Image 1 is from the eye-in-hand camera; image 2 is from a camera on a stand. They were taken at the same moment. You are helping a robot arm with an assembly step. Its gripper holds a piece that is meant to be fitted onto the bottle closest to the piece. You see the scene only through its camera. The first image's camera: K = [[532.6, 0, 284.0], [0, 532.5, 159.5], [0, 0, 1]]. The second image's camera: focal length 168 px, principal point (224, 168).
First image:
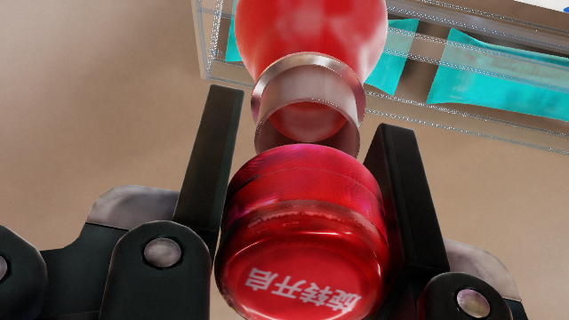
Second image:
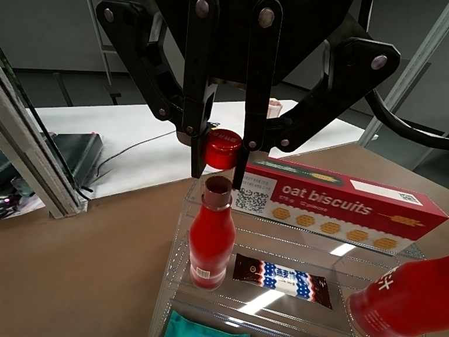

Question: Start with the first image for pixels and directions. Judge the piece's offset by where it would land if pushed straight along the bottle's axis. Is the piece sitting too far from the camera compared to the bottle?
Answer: No
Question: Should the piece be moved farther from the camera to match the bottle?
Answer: Yes
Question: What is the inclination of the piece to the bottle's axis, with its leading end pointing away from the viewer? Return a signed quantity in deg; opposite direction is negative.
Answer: -5
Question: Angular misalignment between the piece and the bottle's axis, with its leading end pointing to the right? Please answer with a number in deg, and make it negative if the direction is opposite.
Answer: -1
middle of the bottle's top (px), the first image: (306, 145)
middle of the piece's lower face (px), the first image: (303, 203)
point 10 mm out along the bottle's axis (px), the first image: (306, 171)
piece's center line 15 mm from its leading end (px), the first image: (303, 269)
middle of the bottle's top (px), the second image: (218, 184)
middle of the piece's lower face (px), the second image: (221, 158)
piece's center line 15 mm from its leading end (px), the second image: (223, 142)
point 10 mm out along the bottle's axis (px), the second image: (219, 175)
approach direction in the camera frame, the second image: [-0.11, 0.79, 0.60]
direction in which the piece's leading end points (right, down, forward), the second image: [-0.13, 0.74, 0.66]
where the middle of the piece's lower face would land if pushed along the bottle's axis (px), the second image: (218, 181)
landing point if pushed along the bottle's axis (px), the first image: (305, 133)
